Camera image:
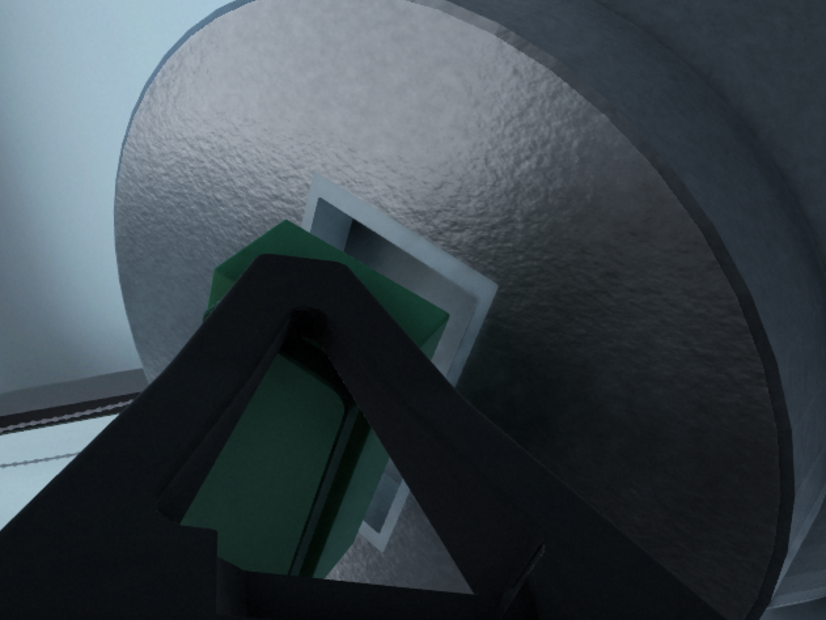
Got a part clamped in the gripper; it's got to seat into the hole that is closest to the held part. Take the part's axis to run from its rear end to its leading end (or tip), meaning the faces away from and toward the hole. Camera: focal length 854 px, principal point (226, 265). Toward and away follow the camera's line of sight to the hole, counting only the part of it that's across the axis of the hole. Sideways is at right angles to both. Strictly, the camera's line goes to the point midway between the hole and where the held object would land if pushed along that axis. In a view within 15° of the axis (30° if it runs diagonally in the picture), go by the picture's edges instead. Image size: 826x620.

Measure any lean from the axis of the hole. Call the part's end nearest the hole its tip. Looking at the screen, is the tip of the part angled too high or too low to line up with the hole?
Too high
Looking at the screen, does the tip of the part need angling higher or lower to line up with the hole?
Lower
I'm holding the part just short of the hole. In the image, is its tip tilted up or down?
Up
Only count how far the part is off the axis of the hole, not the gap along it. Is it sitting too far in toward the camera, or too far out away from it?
Too far in toward the camera
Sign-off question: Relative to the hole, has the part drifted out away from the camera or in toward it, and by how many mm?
In toward the camera, 8.3 mm
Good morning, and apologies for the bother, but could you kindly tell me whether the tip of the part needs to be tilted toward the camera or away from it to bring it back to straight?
Toward
